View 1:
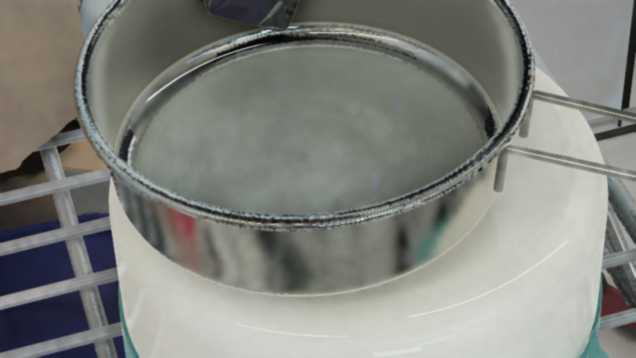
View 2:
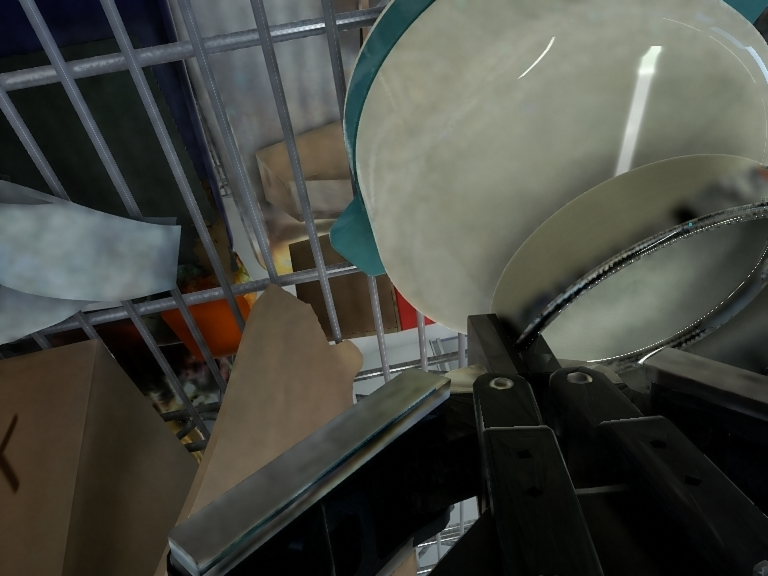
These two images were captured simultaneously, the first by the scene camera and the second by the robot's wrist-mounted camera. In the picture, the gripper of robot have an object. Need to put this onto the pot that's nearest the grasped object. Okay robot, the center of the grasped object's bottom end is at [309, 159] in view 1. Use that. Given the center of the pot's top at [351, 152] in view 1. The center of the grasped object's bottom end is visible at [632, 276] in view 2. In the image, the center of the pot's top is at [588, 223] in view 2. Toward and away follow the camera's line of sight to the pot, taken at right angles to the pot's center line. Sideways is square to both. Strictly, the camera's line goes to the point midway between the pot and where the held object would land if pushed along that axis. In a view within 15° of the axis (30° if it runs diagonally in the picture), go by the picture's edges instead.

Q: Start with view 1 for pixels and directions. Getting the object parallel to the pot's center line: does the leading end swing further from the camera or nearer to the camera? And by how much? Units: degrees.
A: Further, 0.1 deg

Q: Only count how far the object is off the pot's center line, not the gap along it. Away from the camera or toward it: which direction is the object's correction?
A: Away from the camera.

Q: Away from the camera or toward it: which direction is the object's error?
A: Toward the camera.

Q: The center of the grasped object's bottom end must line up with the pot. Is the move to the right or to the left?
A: Right

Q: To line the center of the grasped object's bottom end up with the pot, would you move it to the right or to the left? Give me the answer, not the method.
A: Right

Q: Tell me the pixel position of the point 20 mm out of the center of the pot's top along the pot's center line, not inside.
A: [349, 88]

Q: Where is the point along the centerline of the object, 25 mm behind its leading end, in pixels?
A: [303, 74]

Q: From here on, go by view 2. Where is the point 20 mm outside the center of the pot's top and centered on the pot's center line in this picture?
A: [618, 272]

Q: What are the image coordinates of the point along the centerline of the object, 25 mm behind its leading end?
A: [676, 343]

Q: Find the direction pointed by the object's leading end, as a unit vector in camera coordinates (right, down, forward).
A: [-0.19, -0.72, 0.67]

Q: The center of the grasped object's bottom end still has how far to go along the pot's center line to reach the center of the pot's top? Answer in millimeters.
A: 11.6 mm

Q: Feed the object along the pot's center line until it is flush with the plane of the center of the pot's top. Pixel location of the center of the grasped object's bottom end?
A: [615, 249]

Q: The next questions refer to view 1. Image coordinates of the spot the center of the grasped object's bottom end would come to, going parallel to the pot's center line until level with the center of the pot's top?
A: [311, 195]

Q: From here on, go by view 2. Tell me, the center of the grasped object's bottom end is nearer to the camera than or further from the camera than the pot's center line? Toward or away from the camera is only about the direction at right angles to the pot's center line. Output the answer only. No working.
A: Further

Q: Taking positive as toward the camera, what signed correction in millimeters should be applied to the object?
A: +17.0 mm
